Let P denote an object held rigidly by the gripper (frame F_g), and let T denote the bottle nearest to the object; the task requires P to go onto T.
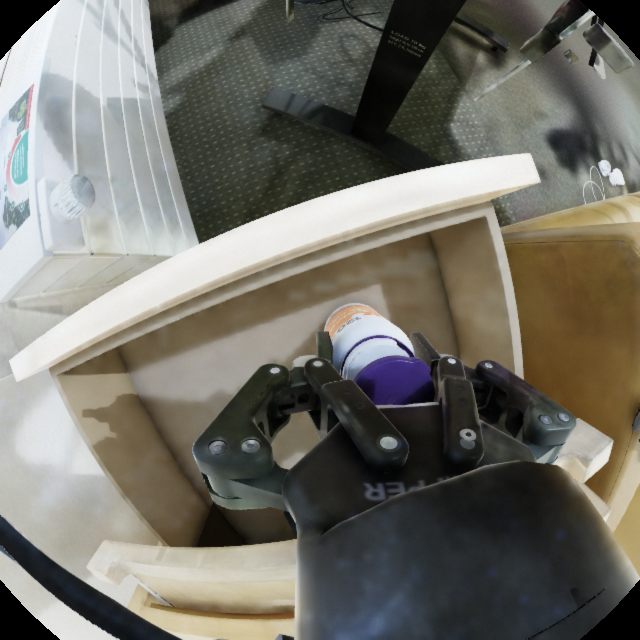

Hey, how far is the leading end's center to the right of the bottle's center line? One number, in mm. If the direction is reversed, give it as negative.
-0.1
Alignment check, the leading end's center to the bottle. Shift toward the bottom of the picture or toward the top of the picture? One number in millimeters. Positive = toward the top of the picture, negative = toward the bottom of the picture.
+0.5
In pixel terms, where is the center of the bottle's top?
(381, 378)
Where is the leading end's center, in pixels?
(391, 396)
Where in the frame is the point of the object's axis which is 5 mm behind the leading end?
(394, 401)
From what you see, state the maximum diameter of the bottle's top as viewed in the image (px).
70
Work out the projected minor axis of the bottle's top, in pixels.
62
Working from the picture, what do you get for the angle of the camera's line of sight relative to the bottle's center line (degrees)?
26
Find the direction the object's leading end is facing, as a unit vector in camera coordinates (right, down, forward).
[-0.04, -0.17, 0.98]
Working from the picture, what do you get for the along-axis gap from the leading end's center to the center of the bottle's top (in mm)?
19.7
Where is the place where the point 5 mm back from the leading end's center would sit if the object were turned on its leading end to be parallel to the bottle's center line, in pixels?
(394, 401)
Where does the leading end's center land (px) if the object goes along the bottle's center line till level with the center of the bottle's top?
(381, 379)
